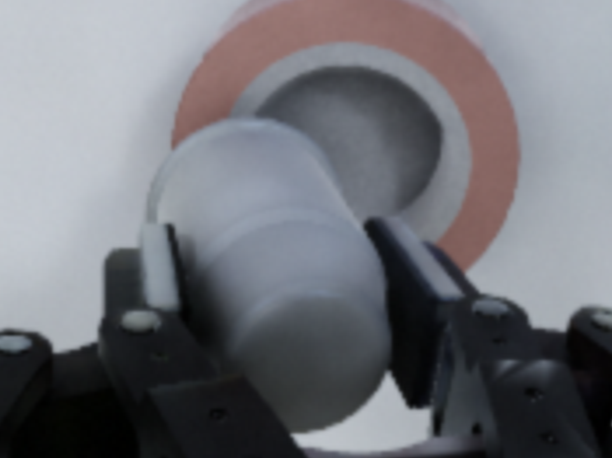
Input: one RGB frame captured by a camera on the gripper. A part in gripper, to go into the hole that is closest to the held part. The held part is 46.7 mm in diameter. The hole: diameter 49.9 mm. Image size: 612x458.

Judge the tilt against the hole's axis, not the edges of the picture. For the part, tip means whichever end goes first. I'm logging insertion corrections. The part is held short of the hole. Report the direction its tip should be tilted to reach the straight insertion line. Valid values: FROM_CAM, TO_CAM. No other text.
TO_CAM
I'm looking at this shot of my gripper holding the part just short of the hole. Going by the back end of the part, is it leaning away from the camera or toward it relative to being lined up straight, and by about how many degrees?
Toward the camera, 8.0°
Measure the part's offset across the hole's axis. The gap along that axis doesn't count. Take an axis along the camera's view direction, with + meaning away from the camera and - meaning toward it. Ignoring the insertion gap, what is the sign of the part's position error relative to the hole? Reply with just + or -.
+
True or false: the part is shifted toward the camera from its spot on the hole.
False
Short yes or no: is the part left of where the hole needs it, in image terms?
Yes
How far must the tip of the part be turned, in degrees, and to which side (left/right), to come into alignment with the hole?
14.9 degrees, right
